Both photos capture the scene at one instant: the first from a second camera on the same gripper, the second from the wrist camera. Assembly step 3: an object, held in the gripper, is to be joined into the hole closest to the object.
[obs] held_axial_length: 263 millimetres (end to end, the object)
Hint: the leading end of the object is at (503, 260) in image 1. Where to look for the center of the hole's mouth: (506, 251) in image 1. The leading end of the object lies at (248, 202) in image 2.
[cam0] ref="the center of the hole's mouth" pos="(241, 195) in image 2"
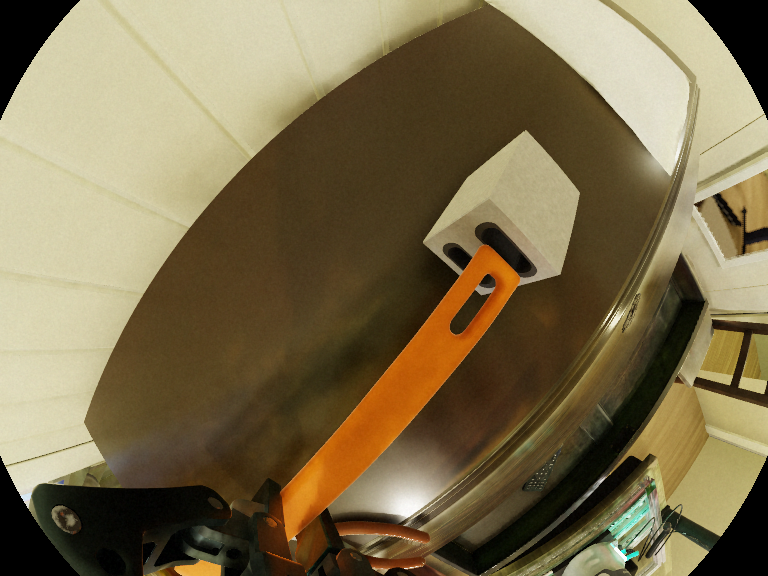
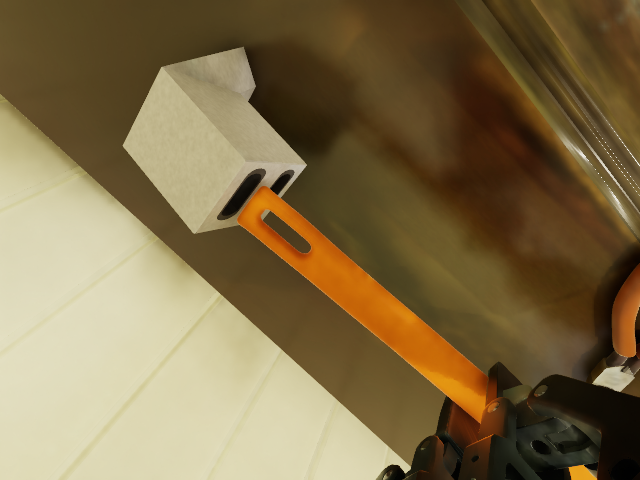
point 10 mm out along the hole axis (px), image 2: (256, 212)
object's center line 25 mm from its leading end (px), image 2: (293, 240)
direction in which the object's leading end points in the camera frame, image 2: [-0.76, -0.65, -0.09]
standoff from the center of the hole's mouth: 4 mm
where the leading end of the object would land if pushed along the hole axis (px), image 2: (242, 194)
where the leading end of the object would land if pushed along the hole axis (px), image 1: (507, 252)

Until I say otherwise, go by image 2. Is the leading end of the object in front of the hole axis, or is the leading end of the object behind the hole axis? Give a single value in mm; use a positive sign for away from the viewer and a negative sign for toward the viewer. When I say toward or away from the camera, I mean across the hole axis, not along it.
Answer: 0

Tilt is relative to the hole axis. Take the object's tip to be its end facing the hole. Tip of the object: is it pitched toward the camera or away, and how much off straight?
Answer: Toward, 15.0°

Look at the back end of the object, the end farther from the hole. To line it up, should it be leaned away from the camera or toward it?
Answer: Toward it

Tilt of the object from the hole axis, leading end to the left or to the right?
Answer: left

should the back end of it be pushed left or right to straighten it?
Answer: left

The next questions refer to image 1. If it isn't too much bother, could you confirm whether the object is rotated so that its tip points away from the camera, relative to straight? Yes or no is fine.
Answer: No

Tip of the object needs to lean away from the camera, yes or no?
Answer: Yes
